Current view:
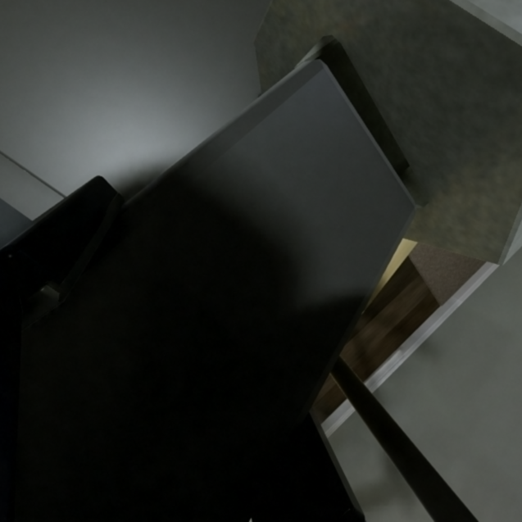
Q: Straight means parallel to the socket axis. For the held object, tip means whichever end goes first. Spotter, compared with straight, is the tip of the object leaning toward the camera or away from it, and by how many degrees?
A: Away from the camera, 18.1°

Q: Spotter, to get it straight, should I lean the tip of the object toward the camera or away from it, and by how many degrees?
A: Toward the camera, 18.1°

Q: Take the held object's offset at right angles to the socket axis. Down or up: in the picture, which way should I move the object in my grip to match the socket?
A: up

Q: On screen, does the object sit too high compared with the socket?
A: No

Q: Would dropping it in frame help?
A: No

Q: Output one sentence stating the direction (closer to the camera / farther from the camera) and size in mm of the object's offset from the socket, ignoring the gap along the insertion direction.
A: The object is 2.3 mm farther from the camera.

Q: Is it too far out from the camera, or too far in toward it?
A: Too far out from the camera, 2.3 mm.

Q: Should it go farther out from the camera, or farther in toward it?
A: Farther in toward the camera, 2.3 mm.

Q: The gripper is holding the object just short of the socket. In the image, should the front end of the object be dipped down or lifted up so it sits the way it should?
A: down
